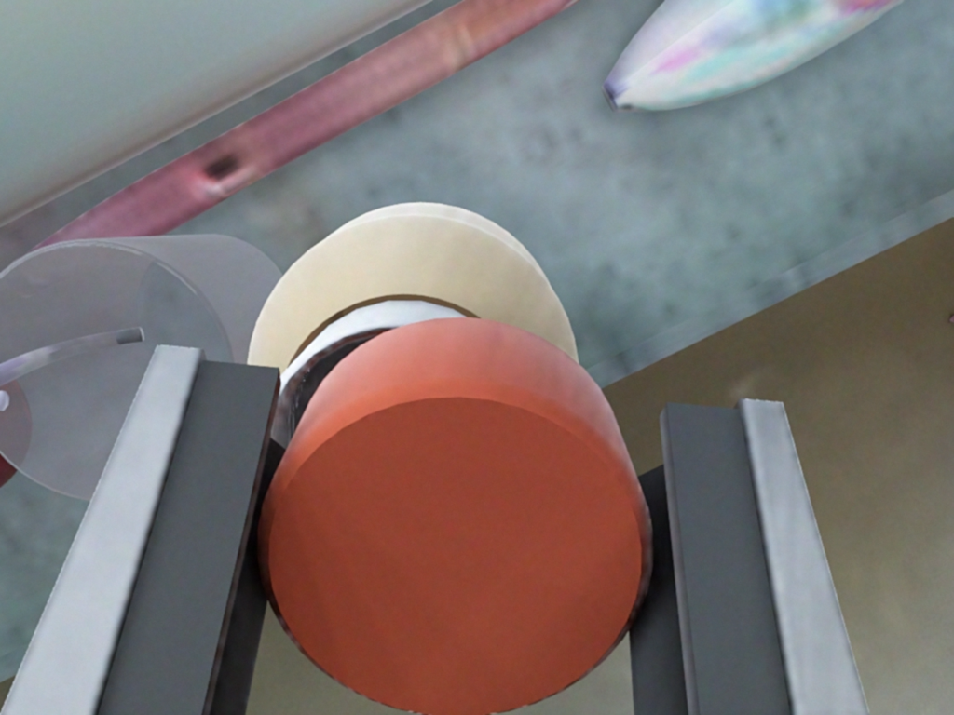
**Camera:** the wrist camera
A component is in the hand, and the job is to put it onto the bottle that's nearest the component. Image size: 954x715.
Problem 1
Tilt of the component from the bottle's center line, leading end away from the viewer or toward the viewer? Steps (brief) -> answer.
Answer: Leading end at (459, 474)
20 mm back along its center line: (455, 568)
If it were straight, that would be at (462, 541)
The difference has a component of 29.0 px away from the viewer
At about 9.46 px/mm, that's 29.0 / 9.46 = 3.1 mm
Its rear end leans asin(3.1 / 20) = 9° that way, so its leading end points toward the viewer
So: toward
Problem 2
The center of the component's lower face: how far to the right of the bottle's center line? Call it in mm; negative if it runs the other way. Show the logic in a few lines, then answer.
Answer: Leading end at (459, 474), bottle at (398, 458)
Gap along the axis ≈ 4.8 mm
Pushed straight on, it lands at (459, 461)
Its miss has a component of 60.7 px to the right
Scale that way ≈ 7.89 px/mm
Offset = 60.7 / 7.89 = 7.7 mm
So: 7.7
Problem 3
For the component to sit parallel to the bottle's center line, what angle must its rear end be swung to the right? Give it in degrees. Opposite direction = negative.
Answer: 1
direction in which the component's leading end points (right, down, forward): [0.00, -0.34, 0.94]
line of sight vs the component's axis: 28°
